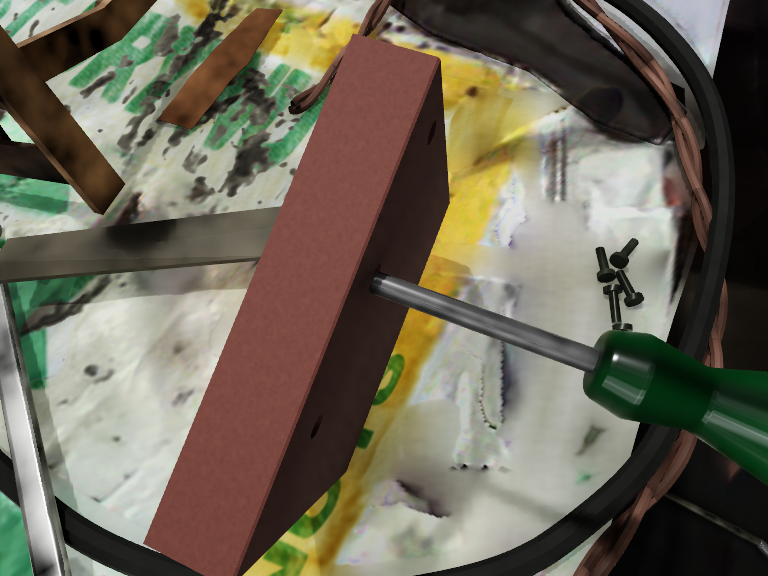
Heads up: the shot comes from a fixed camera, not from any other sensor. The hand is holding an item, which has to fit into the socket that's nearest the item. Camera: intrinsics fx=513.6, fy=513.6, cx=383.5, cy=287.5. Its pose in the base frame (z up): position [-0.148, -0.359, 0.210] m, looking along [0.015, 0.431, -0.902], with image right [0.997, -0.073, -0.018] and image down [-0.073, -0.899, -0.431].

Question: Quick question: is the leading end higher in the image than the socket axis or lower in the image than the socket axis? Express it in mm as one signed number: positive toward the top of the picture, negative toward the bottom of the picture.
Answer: -1.4

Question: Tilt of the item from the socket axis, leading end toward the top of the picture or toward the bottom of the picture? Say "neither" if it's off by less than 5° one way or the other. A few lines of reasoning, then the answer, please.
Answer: Leading end at (372, 281)
50 mm back along its center line: (599, 363)
If it were straight, that would be at (598, 366)
The difference has a component of 2.8 px toward the top of the picture
At about 4.94 px/mm, that's 2.8 / 4.94 = 0.6 mm
Its rear end leans asin(0.6 / 50) = 1° that way, so its leading end points toward the bottom of the picture
Final answer: neither

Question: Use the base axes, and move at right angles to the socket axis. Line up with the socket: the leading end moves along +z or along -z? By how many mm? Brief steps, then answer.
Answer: Move toward the bottom of the picture ≈ -1.4 mm, along [-0.42, -0.81, -0.41]
Move to the far side ≈ 7.9 mm, along [0.19, 0.36, -0.91]
z: -1.4 × -0.41 + 7.9 × -0.91 = -6.6 mm
Final answer: 6.6 mm -z

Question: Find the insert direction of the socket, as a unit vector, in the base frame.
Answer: [-0.89, 0.46, 0.00]

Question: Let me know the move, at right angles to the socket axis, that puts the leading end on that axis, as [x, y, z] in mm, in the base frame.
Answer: [2.1, 4.0, -6.7]

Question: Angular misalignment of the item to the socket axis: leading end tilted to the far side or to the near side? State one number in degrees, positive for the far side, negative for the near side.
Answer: 0

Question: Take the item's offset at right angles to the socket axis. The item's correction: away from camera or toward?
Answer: Away from the camera.

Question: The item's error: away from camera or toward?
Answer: Toward the camera.

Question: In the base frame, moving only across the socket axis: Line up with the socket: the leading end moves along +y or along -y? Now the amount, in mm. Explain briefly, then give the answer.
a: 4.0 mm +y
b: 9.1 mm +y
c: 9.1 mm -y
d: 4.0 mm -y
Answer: Move toward the bottom of the picture ≈ -1.4 mm, along [-0.42, -0.81, -0.41]
Move to the far side ≈ 7.9 mm, along [0.19, 0.36, -0.91]
y: -1.4 × -0.81 + 7.9 × 0.36 = 4.0 mm
Final answer: a

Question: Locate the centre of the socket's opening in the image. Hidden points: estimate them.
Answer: (375, 276)

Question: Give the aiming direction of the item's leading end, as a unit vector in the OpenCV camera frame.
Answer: [-0.92, -0.33, 0.19]

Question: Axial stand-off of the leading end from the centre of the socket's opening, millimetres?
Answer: 1.4 mm
